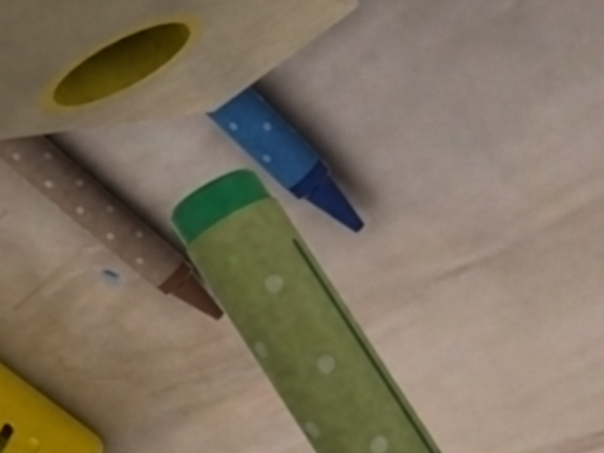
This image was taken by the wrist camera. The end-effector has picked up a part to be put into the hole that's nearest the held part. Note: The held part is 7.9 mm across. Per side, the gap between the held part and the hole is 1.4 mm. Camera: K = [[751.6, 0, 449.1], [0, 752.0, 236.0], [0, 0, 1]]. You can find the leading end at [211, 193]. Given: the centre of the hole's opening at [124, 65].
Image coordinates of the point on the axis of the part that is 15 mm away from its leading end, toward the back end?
[315, 354]

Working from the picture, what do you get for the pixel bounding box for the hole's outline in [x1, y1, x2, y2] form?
[52, 22, 190, 106]

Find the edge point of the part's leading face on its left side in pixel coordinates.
[168, 218]

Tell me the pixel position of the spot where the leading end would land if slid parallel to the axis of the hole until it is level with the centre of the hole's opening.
[132, 76]

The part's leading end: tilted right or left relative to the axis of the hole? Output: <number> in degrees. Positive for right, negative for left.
1

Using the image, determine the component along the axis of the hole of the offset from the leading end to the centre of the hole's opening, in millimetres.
11

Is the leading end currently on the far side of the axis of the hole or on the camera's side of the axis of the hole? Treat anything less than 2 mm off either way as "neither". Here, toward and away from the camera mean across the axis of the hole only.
far side

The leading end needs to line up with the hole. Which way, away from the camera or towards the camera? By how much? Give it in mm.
3 mm towards

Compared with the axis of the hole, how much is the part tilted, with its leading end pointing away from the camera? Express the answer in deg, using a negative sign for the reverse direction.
7

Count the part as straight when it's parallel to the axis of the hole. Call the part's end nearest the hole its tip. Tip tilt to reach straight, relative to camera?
7° toward the camera.

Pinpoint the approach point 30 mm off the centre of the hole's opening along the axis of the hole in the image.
[352, 401]

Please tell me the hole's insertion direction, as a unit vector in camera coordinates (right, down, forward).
[-0.54, -0.84, -0.10]

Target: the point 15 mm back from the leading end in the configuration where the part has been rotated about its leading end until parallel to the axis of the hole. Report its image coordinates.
[318, 350]
